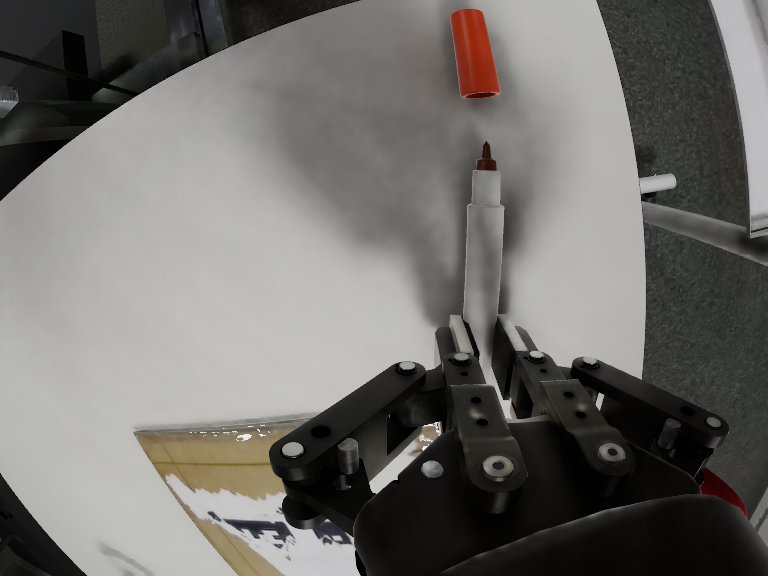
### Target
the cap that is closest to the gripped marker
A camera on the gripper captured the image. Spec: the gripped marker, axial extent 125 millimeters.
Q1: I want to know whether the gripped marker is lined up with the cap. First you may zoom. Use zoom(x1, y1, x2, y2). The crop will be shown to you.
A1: zoom(420, 60, 580, 220)
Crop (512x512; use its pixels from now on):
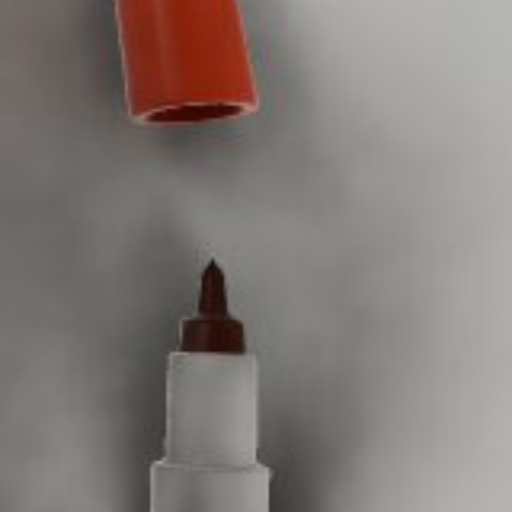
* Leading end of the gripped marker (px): (212, 258)
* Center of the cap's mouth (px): (194, 113)
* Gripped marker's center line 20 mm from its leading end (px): (211, 416)
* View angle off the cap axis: 80°
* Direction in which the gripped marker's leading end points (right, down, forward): [-0.02, -0.95, -0.30]

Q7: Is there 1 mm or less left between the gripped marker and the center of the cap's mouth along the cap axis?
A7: No
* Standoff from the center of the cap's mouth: 18.9 mm
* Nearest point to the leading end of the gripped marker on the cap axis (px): (214, 259)
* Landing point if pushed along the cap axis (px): (192, 111)

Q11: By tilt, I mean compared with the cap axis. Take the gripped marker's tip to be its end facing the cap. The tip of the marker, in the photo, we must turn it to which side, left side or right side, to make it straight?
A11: left

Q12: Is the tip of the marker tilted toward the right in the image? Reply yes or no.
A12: yes

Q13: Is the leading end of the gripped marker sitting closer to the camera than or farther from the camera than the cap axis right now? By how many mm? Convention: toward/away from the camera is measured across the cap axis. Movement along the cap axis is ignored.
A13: Can't tell exactly from this view: somewhere between 5.0 mm closer and 6.0 mm farther. I'd look again from closer, or from another side.

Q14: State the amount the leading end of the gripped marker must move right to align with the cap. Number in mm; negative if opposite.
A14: 0.2
